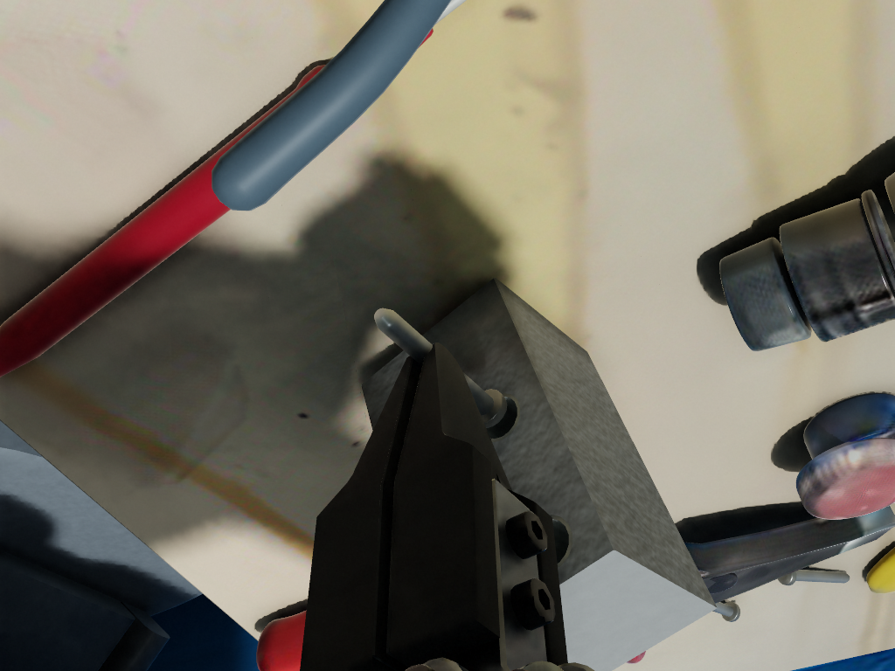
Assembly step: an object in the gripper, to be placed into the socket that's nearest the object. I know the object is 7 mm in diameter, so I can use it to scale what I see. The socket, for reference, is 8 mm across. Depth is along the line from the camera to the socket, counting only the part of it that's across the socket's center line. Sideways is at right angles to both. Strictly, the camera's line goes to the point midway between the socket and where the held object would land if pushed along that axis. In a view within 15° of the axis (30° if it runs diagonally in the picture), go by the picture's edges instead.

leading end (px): (494, 414)
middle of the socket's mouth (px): (498, 417)
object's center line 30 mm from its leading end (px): (386, 320)
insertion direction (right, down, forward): [0.62, 0.44, 0.65]
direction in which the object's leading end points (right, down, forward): [0.60, 0.54, 0.59]
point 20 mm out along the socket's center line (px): (427, 371)
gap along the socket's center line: 2.2 mm
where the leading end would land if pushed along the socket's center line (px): (501, 418)
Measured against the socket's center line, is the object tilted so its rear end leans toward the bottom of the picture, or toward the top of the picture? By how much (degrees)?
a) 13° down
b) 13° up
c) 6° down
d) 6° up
d
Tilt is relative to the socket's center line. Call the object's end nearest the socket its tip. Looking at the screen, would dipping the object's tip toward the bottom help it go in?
No
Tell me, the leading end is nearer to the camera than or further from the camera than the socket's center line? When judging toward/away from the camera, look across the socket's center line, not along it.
nearer
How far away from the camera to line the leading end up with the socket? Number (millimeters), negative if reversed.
0.7
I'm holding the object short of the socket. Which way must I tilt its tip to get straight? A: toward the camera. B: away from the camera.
B
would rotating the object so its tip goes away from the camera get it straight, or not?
yes
